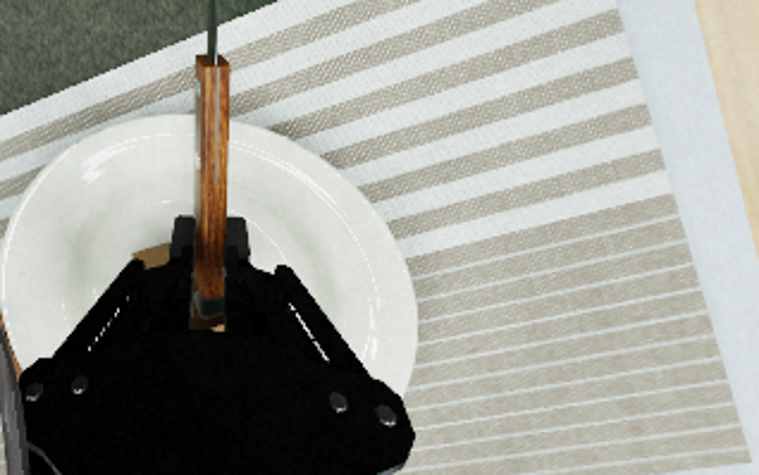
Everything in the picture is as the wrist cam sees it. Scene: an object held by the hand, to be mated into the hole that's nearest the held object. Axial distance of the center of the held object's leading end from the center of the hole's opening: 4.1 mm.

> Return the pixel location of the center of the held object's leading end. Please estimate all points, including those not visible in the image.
(208, 287)
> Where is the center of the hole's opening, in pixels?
(211, 301)
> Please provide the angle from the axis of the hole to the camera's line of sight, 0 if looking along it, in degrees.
54
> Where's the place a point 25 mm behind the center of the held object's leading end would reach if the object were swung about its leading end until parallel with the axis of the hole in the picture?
(196, 232)
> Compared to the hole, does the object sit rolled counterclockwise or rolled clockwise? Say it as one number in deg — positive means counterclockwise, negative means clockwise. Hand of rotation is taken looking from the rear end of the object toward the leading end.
-1
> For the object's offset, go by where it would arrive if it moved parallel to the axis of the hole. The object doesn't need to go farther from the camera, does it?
No, it doesn't.
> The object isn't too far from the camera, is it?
Yes, it is.
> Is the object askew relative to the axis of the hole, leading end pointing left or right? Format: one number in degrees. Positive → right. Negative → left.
-10
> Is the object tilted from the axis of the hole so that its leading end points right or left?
left
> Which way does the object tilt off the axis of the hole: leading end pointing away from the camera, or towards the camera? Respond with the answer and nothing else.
away
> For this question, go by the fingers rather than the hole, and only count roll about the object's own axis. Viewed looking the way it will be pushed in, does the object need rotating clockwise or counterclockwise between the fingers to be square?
clockwise
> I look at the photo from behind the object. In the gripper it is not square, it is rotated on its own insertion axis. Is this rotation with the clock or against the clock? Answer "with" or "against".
against
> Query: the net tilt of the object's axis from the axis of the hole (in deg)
20
